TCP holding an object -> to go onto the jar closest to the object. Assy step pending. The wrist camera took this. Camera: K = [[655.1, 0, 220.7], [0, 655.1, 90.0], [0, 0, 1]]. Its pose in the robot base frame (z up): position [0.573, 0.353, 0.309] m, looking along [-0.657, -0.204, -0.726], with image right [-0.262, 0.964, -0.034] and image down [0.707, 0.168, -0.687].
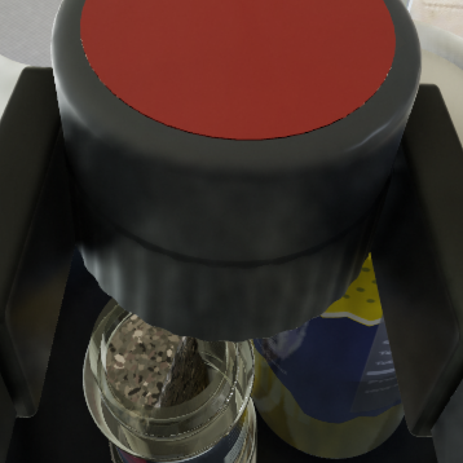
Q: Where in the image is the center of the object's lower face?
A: [223, 194]
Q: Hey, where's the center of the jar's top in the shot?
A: [163, 341]
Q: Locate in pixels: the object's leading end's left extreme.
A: [70, 212]
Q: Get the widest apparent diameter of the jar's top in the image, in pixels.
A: 154
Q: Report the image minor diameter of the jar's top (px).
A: 141
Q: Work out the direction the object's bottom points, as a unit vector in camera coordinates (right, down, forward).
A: [-0.05, 0.68, 0.73]
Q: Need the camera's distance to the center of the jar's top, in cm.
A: 15.7 cm
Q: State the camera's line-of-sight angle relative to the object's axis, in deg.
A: 34
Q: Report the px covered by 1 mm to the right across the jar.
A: 4.5
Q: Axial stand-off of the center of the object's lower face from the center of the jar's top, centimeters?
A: 6.40 cm
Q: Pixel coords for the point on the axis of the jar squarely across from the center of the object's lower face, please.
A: [122, 169]
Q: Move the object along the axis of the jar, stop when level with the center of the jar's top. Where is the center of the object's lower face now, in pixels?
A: [232, 362]
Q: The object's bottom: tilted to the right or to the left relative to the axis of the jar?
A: left
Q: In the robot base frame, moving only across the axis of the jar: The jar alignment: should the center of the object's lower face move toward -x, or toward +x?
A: -x
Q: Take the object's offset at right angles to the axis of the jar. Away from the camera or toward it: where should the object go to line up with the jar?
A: Away from it
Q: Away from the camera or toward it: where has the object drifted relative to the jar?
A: Toward it
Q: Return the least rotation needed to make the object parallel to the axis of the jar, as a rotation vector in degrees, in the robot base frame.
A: [4, 1, 0]
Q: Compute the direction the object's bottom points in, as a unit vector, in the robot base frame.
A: [0.02, -0.08, -1.00]
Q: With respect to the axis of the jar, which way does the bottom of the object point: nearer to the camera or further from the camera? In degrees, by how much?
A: 1° further
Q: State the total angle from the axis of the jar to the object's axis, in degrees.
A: 5
